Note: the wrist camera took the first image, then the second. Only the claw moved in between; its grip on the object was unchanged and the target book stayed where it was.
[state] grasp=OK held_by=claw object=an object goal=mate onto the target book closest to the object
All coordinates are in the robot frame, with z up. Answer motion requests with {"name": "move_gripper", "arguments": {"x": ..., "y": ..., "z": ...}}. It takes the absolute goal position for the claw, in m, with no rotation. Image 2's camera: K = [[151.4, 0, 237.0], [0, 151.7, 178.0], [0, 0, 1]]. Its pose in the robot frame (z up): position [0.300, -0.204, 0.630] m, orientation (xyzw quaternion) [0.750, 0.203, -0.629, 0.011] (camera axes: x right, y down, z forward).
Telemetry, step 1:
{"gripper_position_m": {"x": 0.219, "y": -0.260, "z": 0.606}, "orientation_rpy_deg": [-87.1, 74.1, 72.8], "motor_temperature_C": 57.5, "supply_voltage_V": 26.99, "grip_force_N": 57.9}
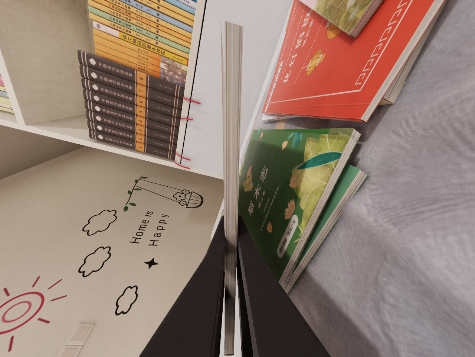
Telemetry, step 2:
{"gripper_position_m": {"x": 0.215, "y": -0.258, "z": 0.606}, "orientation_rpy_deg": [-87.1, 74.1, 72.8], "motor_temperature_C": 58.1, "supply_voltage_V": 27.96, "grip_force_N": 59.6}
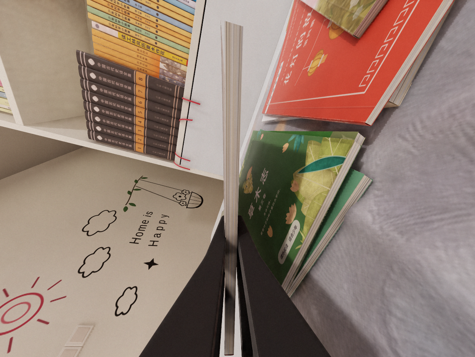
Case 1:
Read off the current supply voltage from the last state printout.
27.96 V
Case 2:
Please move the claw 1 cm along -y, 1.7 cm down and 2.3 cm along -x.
{"name": "move_gripper", "arguments": {"x": 0.192, "y": -0.268, "z": 0.589}}
